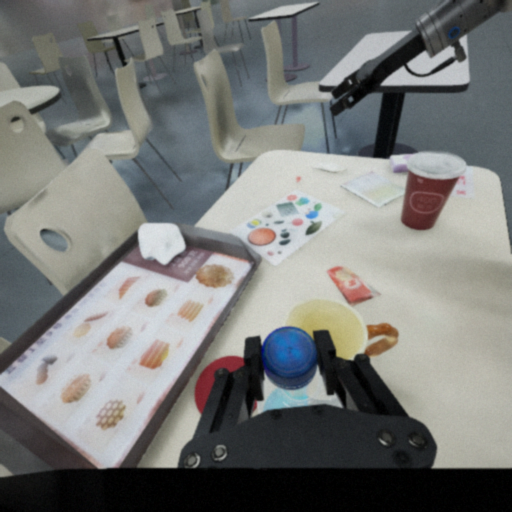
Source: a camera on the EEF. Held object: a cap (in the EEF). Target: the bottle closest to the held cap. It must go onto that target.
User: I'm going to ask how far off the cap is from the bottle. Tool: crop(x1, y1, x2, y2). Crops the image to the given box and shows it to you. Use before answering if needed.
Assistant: crop(250, 340, 370, 460)
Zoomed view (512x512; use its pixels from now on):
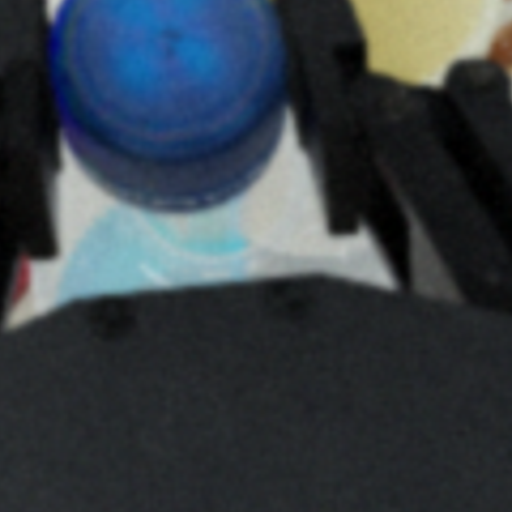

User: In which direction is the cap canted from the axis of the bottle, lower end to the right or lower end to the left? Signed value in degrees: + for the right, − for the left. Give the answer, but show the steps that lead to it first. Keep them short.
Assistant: Lower end at (170,100)
10 mm back along its center line: (167,66)
If it were straight, that would be at (168,65)
The difference has a component of 0.3 px to the left
At about 7.56 px/mm, that's 0.3 / 7.56 = 0.0 mm
Its top leans asin(0.0 / 10) = 0° that way
Answer: 0

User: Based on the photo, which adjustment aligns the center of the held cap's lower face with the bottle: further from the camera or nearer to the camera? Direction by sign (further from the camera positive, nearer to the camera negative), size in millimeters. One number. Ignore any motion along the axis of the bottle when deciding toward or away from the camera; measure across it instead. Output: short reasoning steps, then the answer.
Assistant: Lower end at (170,100), bottle at (206,126)
Gap along the axis ≈ 23.2 mm
Pushed straight on, it lands at (176,172)
Its miss has a component of 45.3 px nearer to the camera
Scale that way ≈ 6.44 px/mm
Offset = 45.3 / 6.44 = 7.0 mm
Answer: 7.0

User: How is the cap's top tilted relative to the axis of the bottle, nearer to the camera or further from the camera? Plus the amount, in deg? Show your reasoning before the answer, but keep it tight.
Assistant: If it were straight, the cap would be seen about 26° from end-on
It's seen about 25° from end-on
Its top leans 26 - 25 = 1° nearer to the camera, so its lower end points further from the camera
Answer: 1 degree nearer

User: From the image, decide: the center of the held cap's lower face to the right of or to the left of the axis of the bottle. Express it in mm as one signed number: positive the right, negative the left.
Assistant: -5.0
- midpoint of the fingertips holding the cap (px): (160,6)
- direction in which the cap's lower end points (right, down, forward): [0.12, 0.71, 0.70]
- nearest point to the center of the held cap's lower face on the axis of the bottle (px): (203,52)
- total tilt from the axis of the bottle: 1 degree
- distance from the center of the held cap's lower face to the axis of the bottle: 8.6 mm
